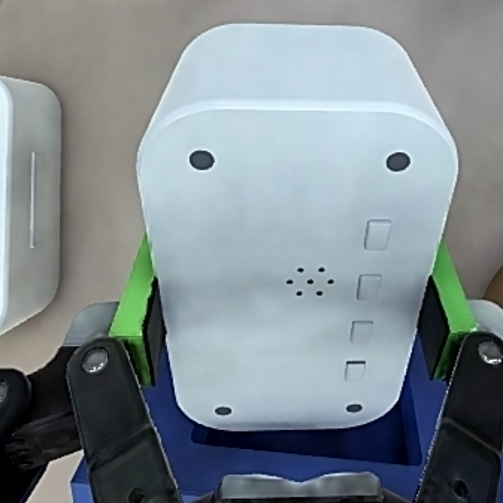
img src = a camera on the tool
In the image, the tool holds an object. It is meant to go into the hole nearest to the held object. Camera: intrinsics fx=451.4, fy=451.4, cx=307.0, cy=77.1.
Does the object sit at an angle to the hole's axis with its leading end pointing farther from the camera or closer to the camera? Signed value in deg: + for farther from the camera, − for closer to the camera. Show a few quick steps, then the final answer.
If it were straight, the object would be seen about 41° from end-on
It's seen about 29° from end-on
Its rear end leans 41 - 29 = 12° closer to the camera, so its leading end points farther from the camera
Answer: 12
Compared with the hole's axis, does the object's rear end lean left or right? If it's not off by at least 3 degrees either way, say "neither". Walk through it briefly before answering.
Leading end at [288, 365]
50 mm back along its center line: [291, 282]
If it were straight, that would be at [291, 258]
The difference has a component of 1.5 px right
At about 2.83 px/mm, that's 1.5 / 2.83 = 0.5 mm
Its rear end leans asin(0.5 / 50) = 1° that way, so its leading end points left
Answer: neither
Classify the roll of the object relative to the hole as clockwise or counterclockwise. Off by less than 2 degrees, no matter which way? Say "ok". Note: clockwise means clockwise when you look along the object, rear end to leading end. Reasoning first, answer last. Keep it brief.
Across its leading end, its midline runs from [226, 366] to [348, 364]
Matched to the hole, that would run from [227, 359] to [349, 372]
So it's rolled about 7° counterclockwise
Answer: counterclockwise
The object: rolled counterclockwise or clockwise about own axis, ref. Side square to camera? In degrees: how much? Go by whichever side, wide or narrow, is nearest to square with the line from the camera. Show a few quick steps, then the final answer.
Across its leading end, its midline runs from [226, 366] to [348, 364]
Square to the camera, that would run from [226, 363] to [349, 367]
So it's rolled about 3° counterclockwise
Answer: 3 degrees counterclockwise
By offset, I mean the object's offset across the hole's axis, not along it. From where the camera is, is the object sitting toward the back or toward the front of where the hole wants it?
back
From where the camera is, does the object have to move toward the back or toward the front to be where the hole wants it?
front
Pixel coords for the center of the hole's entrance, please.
[309, 385]
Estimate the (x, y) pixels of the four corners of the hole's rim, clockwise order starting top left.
[224, 325], [403, 340], [424, 467], [188, 443]
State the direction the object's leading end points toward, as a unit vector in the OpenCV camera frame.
[-0.04, 0.88, 0.48]
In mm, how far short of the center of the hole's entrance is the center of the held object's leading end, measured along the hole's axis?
7.4 mm
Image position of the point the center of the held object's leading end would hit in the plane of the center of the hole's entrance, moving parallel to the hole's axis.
[287, 380]
